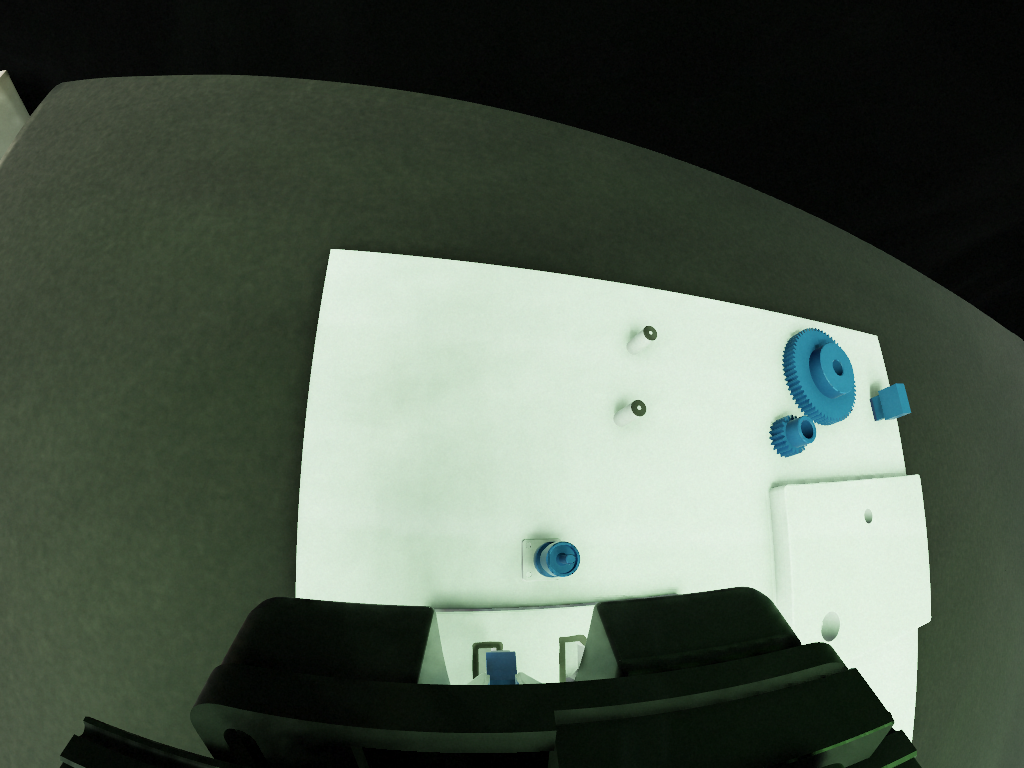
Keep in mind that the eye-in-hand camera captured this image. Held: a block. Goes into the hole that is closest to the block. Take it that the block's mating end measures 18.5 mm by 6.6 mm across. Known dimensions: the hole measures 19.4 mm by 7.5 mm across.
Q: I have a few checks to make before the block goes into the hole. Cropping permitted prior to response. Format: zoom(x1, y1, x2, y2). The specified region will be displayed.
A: zoom(430, 610, 540, 720)
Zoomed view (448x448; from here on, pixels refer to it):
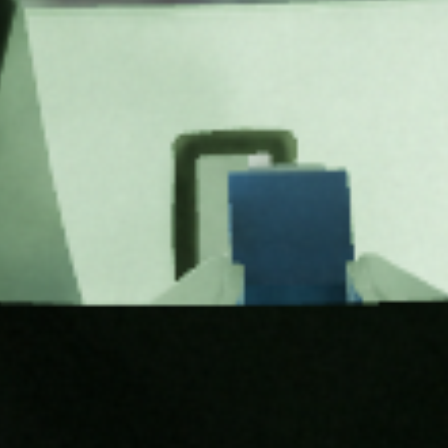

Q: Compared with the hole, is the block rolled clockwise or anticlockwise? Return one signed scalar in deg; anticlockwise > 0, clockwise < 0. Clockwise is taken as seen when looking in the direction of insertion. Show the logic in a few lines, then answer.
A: Across its leading end, its midline runs from [250, 267] to [328, 265]
Matched to the hole, that would run from [250, 266] to [328, 265]
So it's rolled about 1° anticlockwise
So: 1

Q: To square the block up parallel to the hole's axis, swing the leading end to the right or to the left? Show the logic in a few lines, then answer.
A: Leading end at [289, 266]
10 mm back along its center line: [291, 294]
If it were straight, that would be at [318, 292]
The difference has a component of 26.2 px to the left
At about 12.15 px/mm, that's 26.2 / 12.15 = 2.2 mm
Its back end leans asin(2.2 / 10) = 13° that way, so its leading end points to the right
So: left

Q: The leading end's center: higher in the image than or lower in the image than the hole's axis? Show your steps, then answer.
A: Leading end at [289, 266], hole at [236, 249]
Gap along the axis ≈ 24.1 mm
Pushed straight in, it lands at [230, 212]
Its miss has a component of 37.0 px toward the top of the picture
Scale that way ≈ 9.69 px/mm
Offset = 37.0 / 9.69 = 3.8 mm
So: higher
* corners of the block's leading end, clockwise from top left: [247, 165], [325, 163], [331, 364], [253, 366]
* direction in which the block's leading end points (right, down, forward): [-0.04, 0.33, 0.94]
